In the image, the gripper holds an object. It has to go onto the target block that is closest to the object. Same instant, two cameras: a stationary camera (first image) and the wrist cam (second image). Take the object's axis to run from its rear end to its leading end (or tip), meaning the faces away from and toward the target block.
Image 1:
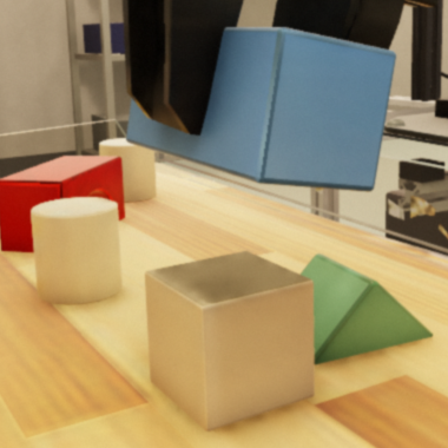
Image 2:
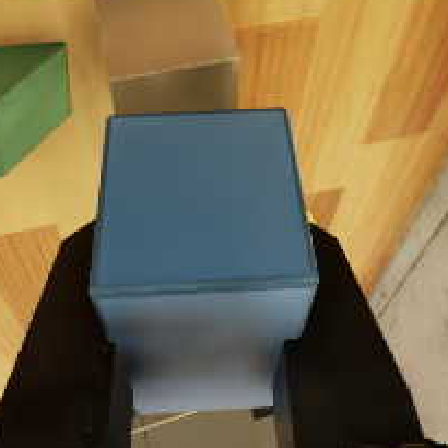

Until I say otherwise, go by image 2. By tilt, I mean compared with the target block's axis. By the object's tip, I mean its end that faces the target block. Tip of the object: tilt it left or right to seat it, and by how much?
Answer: Left by 11.1°
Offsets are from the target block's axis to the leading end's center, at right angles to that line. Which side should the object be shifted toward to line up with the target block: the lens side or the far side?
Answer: the far side
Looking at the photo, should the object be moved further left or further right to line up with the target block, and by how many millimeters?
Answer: Further right, 0.6 mm
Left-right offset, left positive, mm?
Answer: 0.6 mm
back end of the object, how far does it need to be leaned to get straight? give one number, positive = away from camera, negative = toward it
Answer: +2.1°
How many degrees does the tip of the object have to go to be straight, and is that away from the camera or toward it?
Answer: 2.1°, toward the camera
